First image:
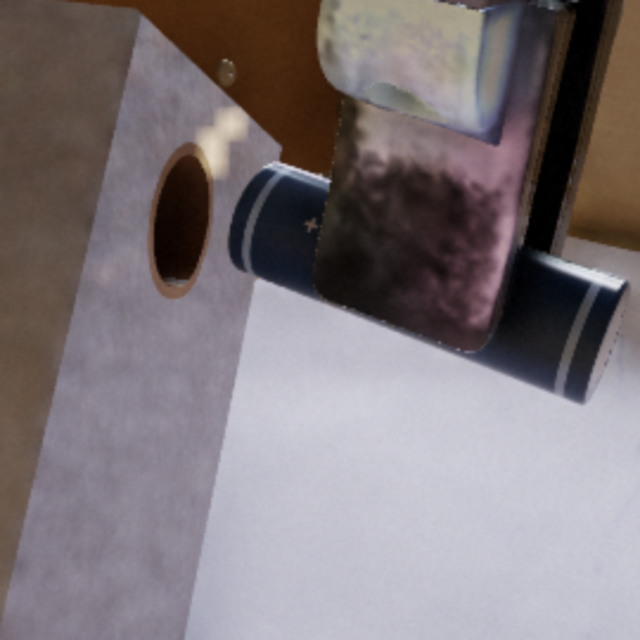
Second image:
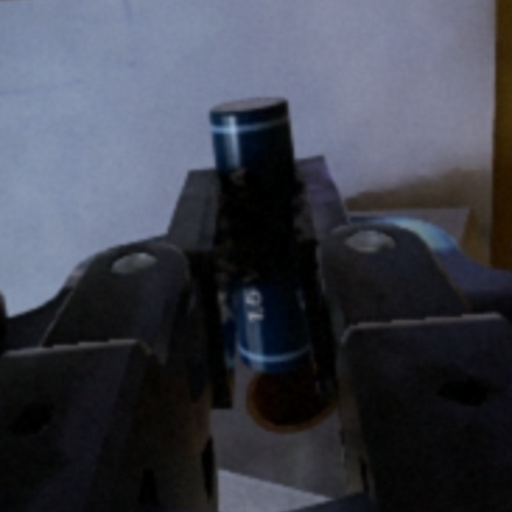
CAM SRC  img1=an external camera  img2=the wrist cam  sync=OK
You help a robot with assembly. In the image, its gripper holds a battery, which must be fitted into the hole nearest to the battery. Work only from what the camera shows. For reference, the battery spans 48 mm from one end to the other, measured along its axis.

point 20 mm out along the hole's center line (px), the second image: (259, 299)
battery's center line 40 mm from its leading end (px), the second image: (250, 146)
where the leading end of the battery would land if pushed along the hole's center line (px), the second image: (294, 396)
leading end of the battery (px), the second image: (277, 356)
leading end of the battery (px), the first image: (252, 214)
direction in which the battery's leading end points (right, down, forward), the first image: [-0.90, -0.31, 0.32]
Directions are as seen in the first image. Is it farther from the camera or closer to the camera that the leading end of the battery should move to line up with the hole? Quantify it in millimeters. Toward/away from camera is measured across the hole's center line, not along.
farther, 0.5 mm
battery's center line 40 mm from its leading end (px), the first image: (543, 323)
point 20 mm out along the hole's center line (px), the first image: (332, 243)
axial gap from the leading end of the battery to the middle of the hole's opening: 9.2 mm
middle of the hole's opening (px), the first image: (183, 222)
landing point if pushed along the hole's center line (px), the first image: (184, 205)
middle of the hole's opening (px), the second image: (294, 386)
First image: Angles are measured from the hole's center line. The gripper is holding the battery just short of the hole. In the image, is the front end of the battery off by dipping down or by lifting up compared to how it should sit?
up
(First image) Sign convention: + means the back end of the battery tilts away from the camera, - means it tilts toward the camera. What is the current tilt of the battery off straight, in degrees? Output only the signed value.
-9
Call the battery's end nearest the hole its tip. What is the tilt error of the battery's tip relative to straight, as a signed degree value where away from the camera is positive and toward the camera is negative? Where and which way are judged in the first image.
+9°
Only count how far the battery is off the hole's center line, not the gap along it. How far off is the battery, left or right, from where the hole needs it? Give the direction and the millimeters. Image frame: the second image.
0.8 mm left
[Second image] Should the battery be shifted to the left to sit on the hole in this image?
No
